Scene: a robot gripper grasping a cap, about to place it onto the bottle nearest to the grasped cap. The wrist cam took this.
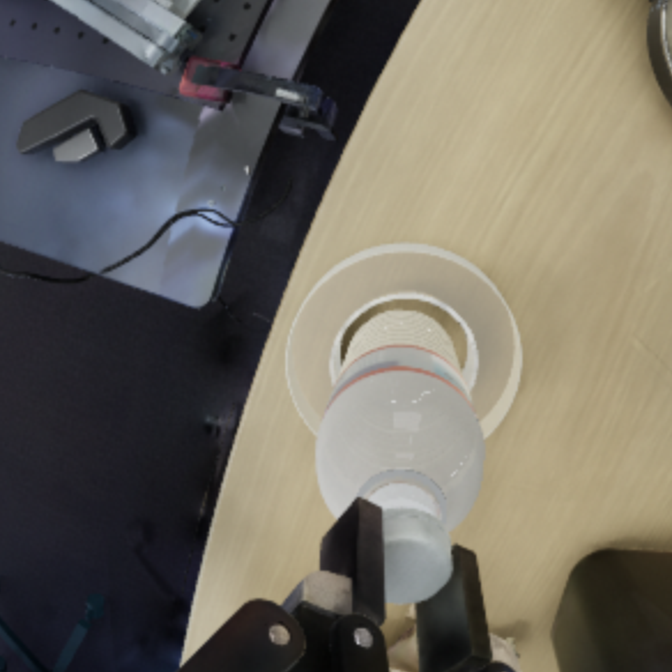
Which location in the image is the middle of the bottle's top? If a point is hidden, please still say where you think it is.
(400, 531)
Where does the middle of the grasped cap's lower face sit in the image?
(400, 544)
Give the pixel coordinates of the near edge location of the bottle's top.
(400, 497)
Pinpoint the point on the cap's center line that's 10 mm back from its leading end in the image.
(402, 570)
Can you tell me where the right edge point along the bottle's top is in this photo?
(438, 531)
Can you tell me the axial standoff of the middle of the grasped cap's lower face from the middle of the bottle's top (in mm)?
7.0 mm
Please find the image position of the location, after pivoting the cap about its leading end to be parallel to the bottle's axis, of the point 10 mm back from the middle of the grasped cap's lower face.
(400, 564)
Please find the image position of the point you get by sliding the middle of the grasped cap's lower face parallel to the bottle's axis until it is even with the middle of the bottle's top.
(400, 531)
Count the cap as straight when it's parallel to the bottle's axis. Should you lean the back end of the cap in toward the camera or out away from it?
toward
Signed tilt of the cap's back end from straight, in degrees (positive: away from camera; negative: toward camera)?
+12°
